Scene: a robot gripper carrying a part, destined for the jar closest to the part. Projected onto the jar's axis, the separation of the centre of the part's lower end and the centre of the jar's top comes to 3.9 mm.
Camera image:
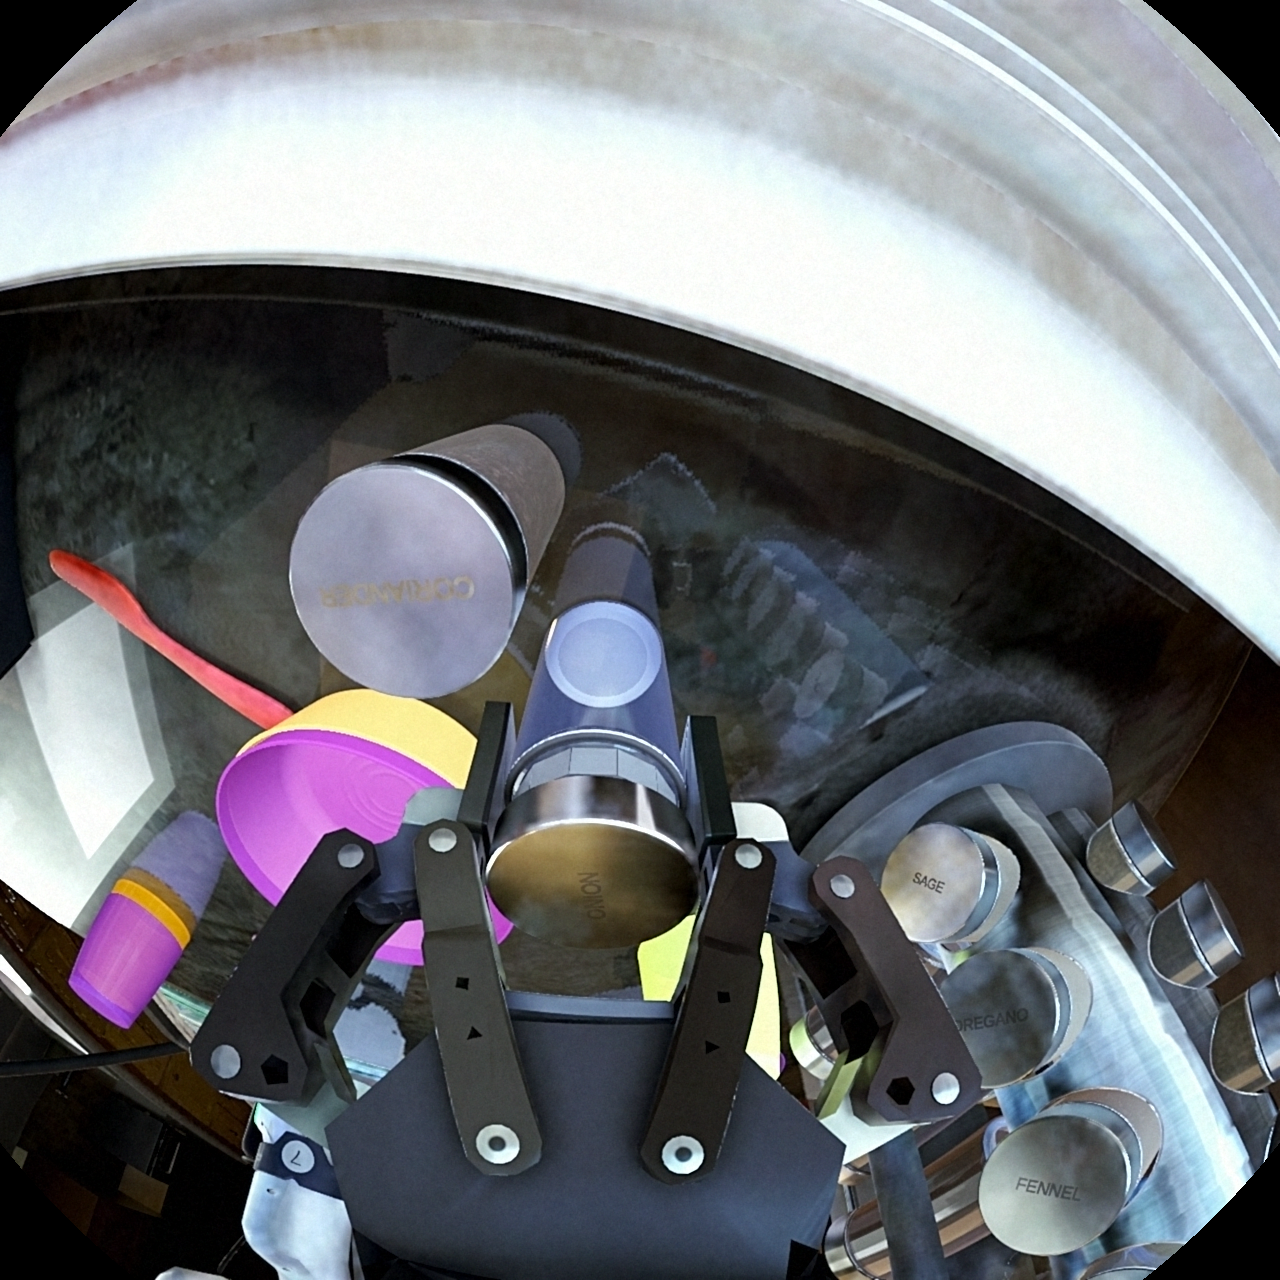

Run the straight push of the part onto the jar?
Yes. It's lined up and straight, so slide it straight on.
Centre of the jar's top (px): (594, 837)
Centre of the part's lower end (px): (594, 850)
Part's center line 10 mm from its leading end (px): (592, 885)
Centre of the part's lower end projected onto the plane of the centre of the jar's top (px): (594, 837)
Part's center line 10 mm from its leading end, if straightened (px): (592, 885)
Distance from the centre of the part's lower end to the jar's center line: 0.1 mm
